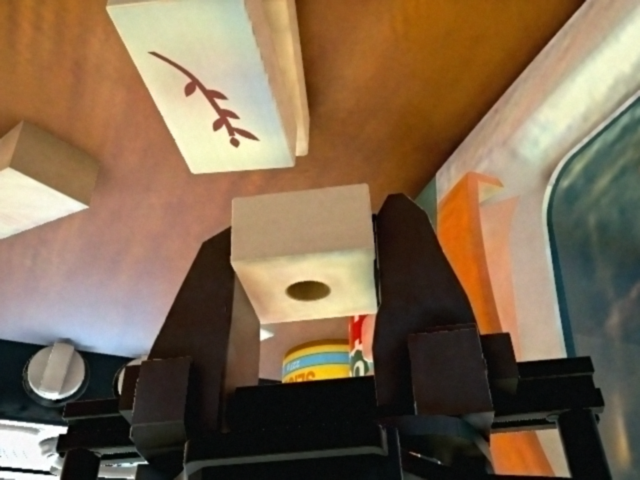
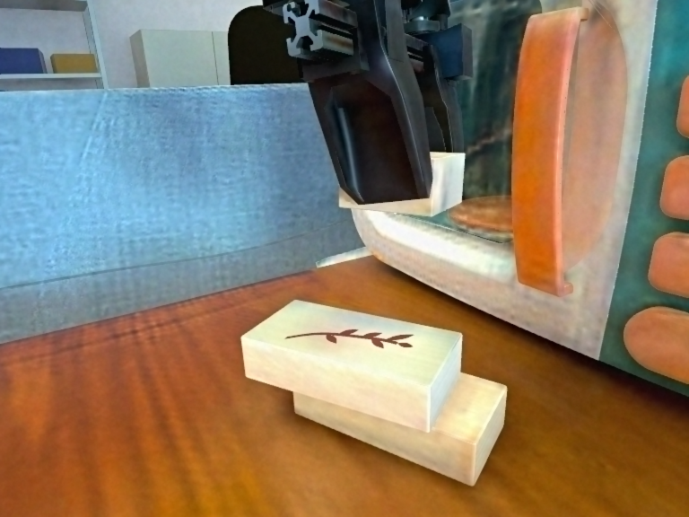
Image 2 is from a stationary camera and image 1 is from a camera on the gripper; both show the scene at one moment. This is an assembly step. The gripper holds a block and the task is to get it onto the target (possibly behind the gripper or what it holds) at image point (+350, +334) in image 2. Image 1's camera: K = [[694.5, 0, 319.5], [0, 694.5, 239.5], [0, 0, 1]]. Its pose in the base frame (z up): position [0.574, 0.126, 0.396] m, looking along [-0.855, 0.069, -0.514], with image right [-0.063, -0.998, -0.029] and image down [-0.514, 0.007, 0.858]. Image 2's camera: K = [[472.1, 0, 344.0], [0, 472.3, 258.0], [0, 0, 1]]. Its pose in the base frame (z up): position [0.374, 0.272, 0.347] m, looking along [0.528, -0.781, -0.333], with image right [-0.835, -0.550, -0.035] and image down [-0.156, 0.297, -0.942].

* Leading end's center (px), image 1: [309, 227]
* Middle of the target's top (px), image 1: [212, 98]
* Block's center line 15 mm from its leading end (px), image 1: [311, 286]
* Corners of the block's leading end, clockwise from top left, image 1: [231, 197], [367, 182], [376, 254], [260, 265]
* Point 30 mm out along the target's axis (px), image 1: [198, 197]
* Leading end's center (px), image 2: [402, 205]
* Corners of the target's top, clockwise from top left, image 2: [238, 336], [294, 298], [463, 332], [431, 386]
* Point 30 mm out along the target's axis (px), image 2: [347, 240]
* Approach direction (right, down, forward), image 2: [0.04, 0.94, 0.33]
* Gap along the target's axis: 35.5 mm
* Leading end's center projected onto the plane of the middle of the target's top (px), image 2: [401, 306]
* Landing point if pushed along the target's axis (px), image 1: [314, 109]

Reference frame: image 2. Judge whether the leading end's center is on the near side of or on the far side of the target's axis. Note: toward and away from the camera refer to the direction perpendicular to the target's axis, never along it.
Far side

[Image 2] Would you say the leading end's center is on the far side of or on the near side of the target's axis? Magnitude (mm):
Far side, 19.5 mm

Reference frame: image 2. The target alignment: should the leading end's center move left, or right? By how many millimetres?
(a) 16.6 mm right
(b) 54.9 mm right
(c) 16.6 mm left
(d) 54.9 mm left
c

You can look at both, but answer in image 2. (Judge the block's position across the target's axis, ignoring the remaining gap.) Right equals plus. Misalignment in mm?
16.6 mm

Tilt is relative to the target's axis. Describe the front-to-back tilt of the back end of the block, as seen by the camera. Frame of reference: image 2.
Leaning away from the camera

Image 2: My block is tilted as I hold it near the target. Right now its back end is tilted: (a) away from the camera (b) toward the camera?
a

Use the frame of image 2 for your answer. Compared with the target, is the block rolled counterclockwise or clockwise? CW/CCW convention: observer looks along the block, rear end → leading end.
Clockwise

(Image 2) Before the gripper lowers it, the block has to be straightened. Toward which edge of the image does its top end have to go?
Left

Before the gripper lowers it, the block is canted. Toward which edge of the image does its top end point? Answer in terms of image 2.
Right
